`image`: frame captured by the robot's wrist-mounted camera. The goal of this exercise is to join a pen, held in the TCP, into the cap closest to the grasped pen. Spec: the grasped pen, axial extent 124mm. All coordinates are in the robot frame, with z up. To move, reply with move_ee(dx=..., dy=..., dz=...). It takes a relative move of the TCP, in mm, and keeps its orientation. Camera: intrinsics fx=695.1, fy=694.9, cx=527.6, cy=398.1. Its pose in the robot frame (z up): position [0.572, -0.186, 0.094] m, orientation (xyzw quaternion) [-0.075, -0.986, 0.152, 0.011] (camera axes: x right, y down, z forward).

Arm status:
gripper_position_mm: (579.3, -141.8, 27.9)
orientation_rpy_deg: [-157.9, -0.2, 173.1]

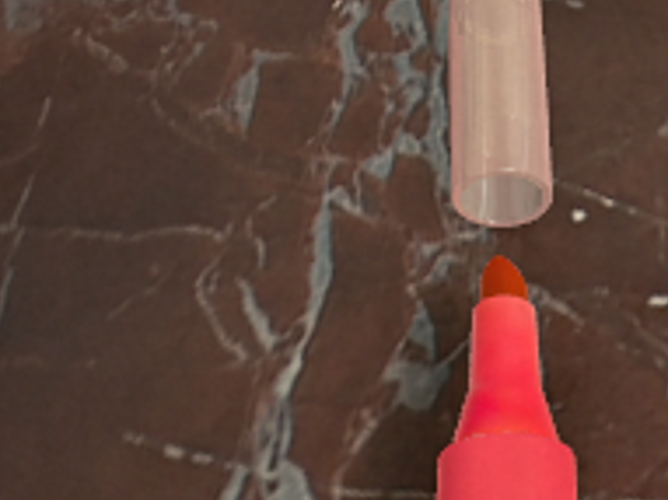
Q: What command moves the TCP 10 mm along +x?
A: move_ee(dx=10.0, dy=0.0, dz=0.0)
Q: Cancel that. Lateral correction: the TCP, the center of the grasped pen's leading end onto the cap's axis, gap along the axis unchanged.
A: move_ee(dx=0.0, dy=0.0, dz=-8.1)
